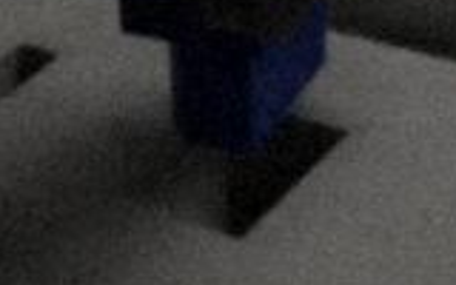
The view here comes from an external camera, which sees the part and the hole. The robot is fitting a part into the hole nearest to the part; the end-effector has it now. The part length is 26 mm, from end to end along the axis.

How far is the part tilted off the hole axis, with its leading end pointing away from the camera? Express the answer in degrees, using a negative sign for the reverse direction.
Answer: 0

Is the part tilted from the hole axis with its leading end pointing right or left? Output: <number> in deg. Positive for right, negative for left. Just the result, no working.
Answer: 1

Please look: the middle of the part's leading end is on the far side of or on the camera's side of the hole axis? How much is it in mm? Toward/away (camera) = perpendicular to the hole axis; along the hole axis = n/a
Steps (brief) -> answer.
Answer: Leading end at x=246, y=98, hole at x=244, y=166
Gap along the axis ≈ 3.4 mm
Pushed straight in, it lands at x=247, y=133
Its miss has a component of 33.1 px away from the camera
Scale that way ≈ 6.17 px/mm
Offset = 33.1 / 6.17 = 5.4 mm
=> far side, 5.4 mm

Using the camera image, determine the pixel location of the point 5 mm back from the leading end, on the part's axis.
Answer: x=245, y=45

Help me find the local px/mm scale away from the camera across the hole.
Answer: 6.3

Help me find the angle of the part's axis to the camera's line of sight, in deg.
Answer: 61 deg

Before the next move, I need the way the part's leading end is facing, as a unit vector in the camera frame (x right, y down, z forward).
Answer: [0.05, 0.81, 0.58]

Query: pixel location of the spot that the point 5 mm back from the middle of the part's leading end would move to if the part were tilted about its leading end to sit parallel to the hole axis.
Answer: x=246, y=46

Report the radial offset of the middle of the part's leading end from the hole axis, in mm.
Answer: 5.4 mm
